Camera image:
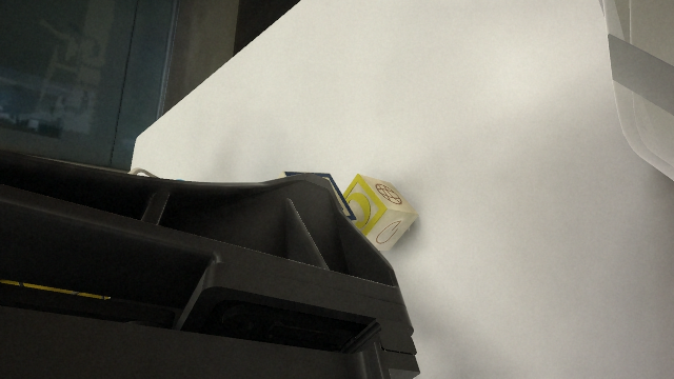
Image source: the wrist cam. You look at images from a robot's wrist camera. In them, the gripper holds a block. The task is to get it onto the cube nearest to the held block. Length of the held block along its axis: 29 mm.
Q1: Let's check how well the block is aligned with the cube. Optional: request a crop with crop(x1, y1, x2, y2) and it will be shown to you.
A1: crop(270, 170, 420, 320)
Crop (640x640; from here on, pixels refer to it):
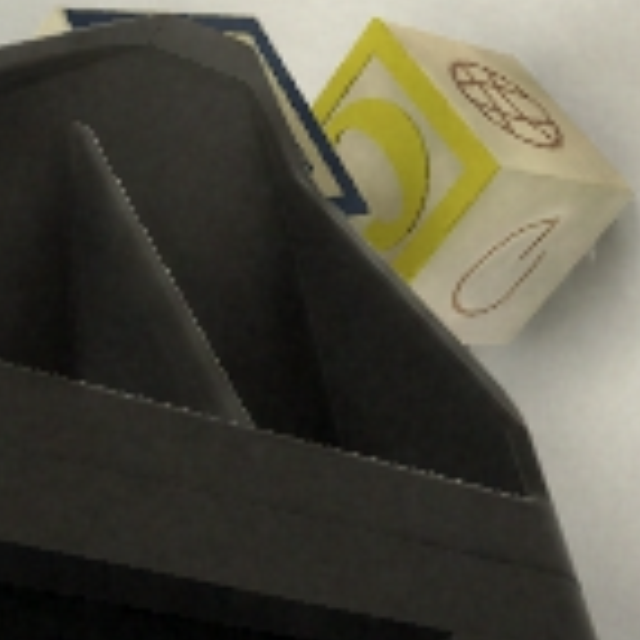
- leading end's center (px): (244,186)
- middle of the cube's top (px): (367,174)
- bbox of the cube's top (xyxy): [256, 13, 498, 342]
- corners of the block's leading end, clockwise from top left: (257,11), (380,217), (231,357), (129,159)
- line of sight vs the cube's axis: 44 deg
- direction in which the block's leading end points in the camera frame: [0.68, -0.01, 0.73]
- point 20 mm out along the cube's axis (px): (248,155)
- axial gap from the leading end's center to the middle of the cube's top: 18.9 mm
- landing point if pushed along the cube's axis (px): (356,202)
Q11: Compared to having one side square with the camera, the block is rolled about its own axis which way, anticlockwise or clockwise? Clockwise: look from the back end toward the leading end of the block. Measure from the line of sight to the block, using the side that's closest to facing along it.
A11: anticlockwise
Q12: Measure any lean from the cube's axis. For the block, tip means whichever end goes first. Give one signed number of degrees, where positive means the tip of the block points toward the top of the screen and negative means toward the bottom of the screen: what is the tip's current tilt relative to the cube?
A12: 9
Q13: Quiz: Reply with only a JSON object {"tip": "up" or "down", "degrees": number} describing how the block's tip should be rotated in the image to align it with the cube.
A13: {"tip": "down", "degrees": 9}
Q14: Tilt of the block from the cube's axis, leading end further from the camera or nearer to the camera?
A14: further
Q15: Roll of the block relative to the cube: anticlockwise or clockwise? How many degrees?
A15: 12 deg clockwise
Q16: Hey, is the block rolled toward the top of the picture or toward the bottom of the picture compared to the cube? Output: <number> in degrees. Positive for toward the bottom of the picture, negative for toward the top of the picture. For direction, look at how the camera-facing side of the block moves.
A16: 12
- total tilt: 11 deg
